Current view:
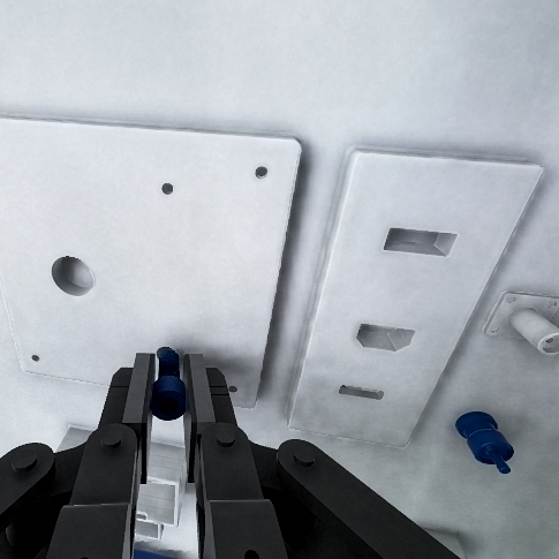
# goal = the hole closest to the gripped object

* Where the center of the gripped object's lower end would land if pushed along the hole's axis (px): [171, 351]
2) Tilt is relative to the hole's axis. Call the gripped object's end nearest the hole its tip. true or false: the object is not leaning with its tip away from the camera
false
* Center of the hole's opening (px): [166, 355]
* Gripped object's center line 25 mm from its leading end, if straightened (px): [152, 406]
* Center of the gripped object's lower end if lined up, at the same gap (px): [164, 362]
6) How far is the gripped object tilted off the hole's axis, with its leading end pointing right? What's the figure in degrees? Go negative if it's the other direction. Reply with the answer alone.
-10
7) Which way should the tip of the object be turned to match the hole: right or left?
Right
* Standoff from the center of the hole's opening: 4 mm
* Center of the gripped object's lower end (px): [169, 358]
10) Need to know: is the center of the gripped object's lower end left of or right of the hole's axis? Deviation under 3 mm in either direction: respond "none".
none
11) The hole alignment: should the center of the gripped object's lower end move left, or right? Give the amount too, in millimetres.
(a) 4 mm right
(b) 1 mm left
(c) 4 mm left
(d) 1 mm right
b
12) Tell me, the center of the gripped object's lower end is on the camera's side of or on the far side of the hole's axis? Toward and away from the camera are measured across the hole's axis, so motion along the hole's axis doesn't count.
Camera's side
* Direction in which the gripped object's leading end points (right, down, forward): [-0.08, -0.34, 0.94]
